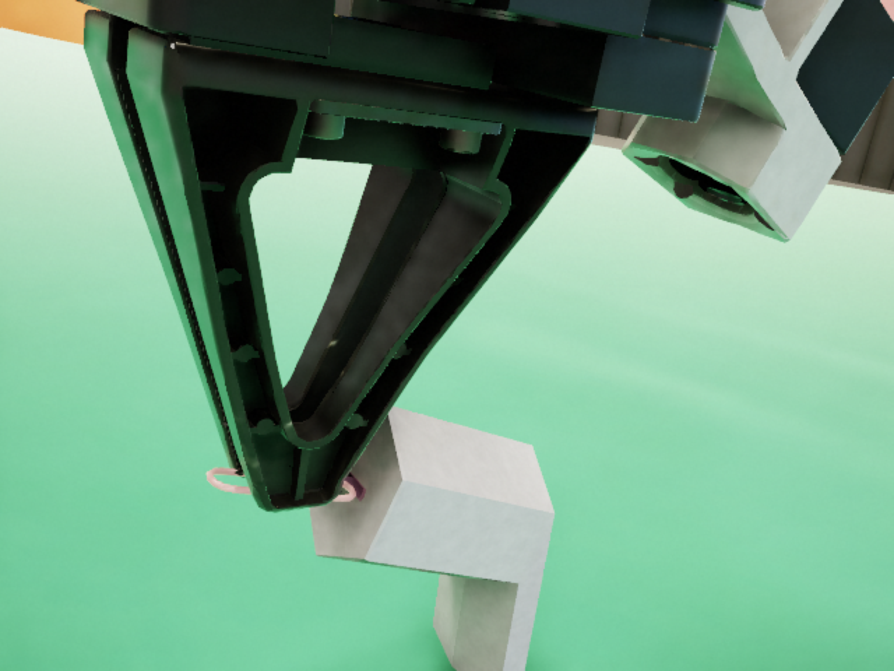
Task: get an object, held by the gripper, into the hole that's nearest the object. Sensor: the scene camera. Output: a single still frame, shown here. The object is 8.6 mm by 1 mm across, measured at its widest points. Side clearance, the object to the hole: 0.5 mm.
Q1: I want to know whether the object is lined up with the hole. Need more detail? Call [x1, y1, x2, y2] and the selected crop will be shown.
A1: [140, 370, 400, 630]
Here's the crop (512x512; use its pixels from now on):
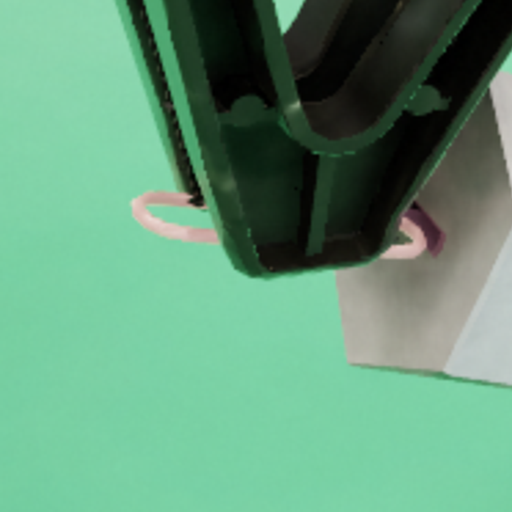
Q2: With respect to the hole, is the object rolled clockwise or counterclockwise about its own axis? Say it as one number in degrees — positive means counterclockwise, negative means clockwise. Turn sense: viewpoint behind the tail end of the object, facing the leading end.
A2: 0
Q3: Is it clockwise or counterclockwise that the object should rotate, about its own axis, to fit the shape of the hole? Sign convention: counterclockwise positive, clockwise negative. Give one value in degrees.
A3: 0
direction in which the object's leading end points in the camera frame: [0.79, 0.18, 0.59]
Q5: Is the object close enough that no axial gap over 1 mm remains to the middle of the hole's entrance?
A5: yes
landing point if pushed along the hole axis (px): (425, 235)
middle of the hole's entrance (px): (415, 218)
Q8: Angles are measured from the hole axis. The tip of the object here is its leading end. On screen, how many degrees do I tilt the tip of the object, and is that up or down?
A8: 5°, down
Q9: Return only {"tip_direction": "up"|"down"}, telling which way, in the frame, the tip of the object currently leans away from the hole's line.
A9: {"tip_direction": "up"}
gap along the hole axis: 0.4 mm
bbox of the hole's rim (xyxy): [392, 186, 440, 250]
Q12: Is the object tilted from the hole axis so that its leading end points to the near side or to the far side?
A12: near side
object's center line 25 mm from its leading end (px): (168, 212)
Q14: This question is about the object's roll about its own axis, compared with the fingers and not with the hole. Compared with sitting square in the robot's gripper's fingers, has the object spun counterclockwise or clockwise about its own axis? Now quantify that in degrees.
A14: 0°
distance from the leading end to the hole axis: 2.6 mm
